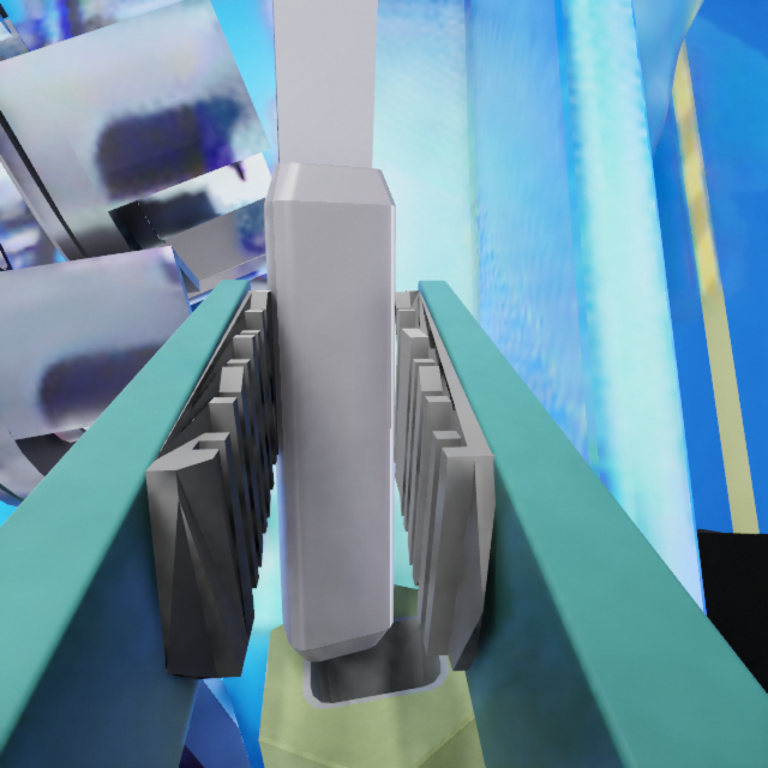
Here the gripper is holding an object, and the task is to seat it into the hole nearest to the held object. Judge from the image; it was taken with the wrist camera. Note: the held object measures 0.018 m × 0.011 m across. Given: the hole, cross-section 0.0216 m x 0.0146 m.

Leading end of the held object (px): [338, 639]
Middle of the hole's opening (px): [374, 657]
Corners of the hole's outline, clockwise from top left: [310, 636], [427, 616], [446, 682], [309, 707]
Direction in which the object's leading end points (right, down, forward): [0.00, 0.97, 0.23]
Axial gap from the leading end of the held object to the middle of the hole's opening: 3 mm
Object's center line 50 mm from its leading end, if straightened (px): [296, 360]
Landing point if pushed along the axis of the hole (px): [340, 651]
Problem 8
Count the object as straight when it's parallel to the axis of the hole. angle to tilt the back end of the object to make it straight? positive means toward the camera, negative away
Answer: +4°
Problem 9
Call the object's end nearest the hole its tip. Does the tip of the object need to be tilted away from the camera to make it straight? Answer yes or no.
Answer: yes
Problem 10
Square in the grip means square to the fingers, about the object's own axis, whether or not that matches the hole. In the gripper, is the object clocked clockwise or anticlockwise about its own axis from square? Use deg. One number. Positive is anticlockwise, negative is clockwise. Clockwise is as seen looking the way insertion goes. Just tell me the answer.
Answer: 16
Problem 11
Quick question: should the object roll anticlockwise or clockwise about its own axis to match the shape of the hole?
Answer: Clockwise
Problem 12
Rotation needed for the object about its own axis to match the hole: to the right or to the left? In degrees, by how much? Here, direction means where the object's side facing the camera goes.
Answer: Left, 14 deg
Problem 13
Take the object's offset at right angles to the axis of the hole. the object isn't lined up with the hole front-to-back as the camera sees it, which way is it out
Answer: back, away from the camera
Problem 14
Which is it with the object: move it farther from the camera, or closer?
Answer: Move it closer to the camera, 3 mm.
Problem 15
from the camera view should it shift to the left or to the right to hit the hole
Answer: to the right
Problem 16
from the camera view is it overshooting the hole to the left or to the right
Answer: to the left
